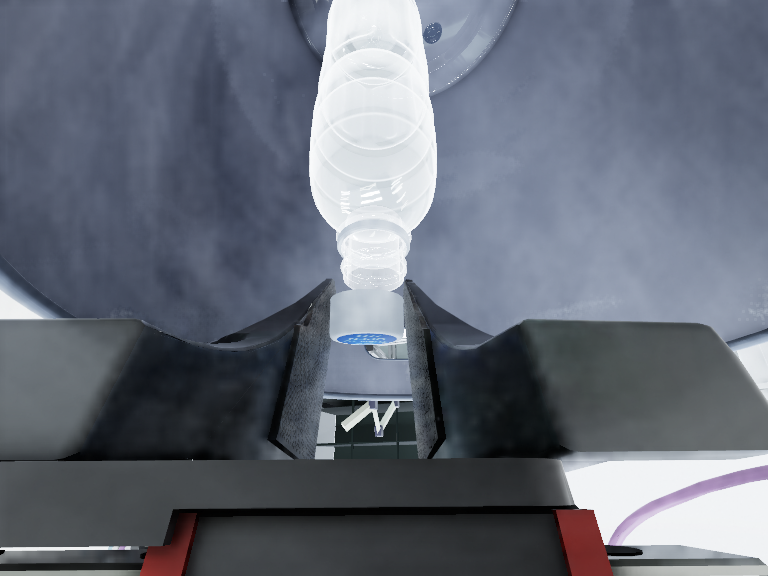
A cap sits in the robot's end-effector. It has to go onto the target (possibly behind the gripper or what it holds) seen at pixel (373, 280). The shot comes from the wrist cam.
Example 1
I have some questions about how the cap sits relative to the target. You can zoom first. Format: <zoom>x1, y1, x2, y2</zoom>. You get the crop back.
<zoom>300, 220, 450, 370</zoom>
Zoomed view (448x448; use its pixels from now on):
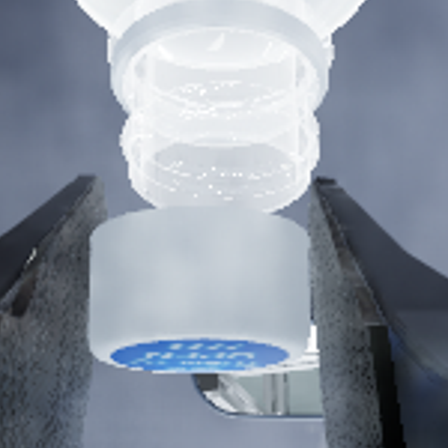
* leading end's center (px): (200, 241)
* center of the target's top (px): (220, 180)
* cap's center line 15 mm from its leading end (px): (200, 346)
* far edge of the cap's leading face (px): (201, 271)
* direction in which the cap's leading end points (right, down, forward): [-0.02, -0.94, 0.34]
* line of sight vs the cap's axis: 72°
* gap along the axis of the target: 5 mm
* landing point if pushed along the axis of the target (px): (200, 211)
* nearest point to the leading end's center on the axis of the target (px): (220, 211)
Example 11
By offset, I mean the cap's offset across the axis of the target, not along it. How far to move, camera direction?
9 mm toward the camera.
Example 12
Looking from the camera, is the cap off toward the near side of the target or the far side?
Far side
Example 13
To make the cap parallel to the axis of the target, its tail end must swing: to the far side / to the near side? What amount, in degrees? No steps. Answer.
near side, 8°
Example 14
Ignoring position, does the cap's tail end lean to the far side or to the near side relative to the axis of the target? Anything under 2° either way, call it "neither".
far side
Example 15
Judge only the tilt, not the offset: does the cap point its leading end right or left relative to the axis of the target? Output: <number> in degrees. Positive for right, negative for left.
0
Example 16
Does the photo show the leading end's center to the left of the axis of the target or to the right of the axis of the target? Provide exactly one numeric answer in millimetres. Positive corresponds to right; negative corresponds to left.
-3
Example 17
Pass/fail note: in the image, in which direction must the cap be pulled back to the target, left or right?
Right
